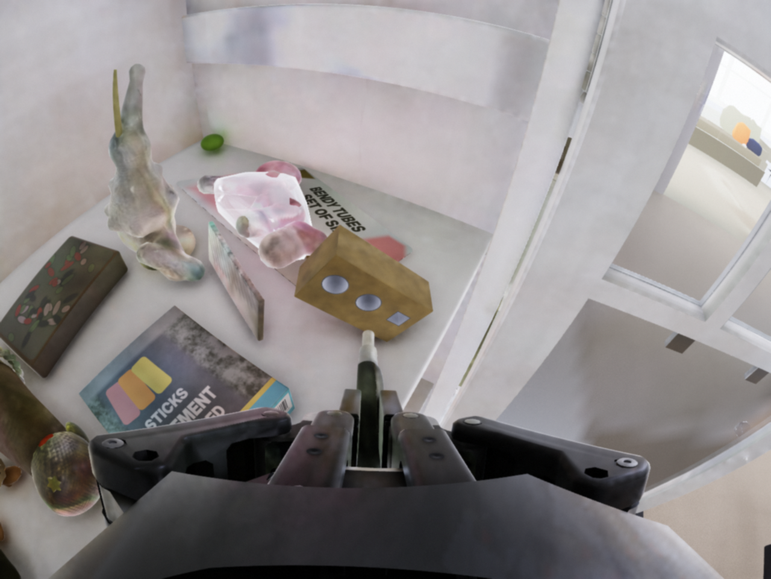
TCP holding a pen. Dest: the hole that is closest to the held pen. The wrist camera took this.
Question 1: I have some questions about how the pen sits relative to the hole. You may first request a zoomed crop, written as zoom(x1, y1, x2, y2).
zoom(300, 270, 430, 400)
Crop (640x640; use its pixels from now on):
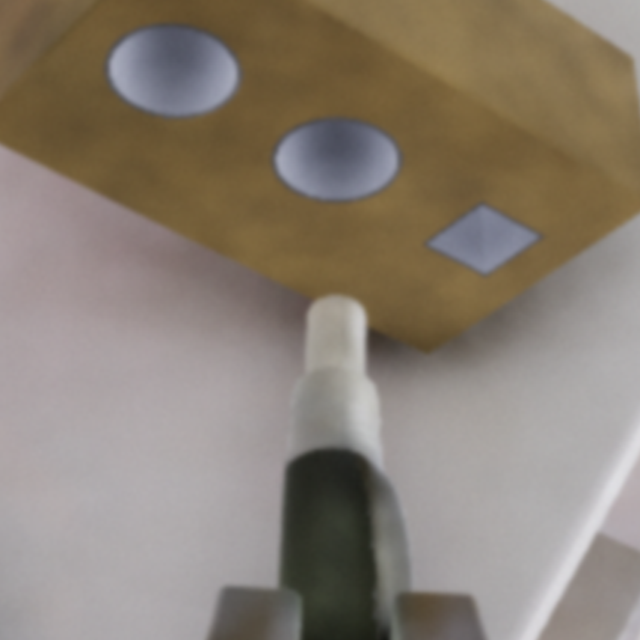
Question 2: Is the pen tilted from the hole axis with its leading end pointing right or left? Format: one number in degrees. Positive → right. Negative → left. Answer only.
0
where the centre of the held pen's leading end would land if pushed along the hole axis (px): (336, 162)
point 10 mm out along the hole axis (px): (336, 230)
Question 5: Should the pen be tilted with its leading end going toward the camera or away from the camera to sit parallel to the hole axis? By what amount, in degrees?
8° toward
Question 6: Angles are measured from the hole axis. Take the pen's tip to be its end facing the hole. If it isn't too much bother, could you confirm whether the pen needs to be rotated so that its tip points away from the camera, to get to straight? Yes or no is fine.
No
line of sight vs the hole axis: 49°
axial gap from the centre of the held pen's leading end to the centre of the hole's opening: 20.8 mm
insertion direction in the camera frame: [-0.03, -0.74, 0.68]
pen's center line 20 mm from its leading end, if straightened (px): (336, 477)
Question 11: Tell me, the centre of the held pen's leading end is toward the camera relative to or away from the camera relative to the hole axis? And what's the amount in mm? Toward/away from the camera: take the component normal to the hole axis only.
0.3 mm away
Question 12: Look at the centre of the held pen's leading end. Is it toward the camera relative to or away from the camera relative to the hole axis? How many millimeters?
0.3 mm away
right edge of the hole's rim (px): (397, 161)
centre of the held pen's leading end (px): (336, 313)
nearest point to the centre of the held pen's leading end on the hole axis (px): (336, 311)
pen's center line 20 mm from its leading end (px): (335, 461)
